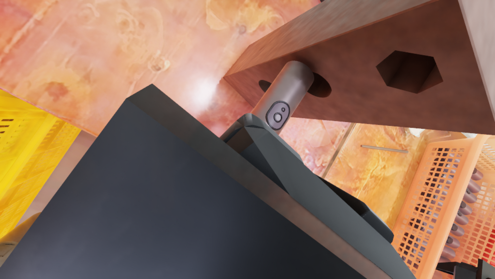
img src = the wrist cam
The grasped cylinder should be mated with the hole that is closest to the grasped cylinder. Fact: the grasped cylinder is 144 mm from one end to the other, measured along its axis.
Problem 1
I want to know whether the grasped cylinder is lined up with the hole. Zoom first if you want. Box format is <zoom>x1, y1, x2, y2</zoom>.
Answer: <zoom>190, 0, 360, 170</zoom>
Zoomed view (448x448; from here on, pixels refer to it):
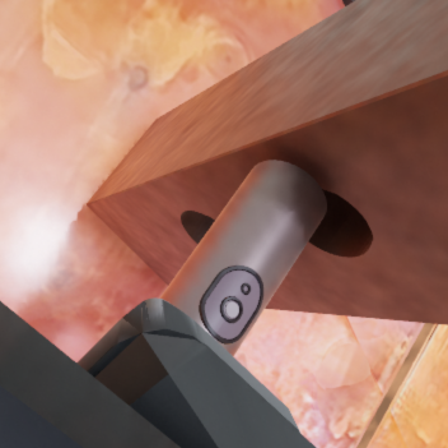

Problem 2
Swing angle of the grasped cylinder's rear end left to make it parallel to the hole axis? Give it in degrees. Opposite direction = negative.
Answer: 3

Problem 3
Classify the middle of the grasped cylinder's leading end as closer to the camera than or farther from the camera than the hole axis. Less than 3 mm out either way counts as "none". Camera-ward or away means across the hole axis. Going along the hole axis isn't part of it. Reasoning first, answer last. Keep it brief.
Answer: Leading end at [286, 194], hole at [325, 223]
Gap along the axis ≈ 4.8 mm
Pushed straight in, it lands at [297, 181]
Its miss has a component of 17.5 px closer to the camera
Scale that way ≈ 2.05 px/mm
Offset = 17.5 / 2.05 = 8.5 mm
Answer: Closer

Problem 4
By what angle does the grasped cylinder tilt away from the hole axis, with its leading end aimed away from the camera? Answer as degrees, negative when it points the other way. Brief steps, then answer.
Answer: If it were straight, the grasped cylinder would be seen about 60° from end-on
It's seen about 53° from end-on
Its rear end leans 60 - 53 = 7° closer to the camera, so its leading end points farther from the camera
Answer: 7

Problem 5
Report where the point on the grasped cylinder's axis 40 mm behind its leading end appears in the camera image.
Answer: [207, 311]

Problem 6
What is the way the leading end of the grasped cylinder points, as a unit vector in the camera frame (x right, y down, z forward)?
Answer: [0.55, -0.79, 0.26]
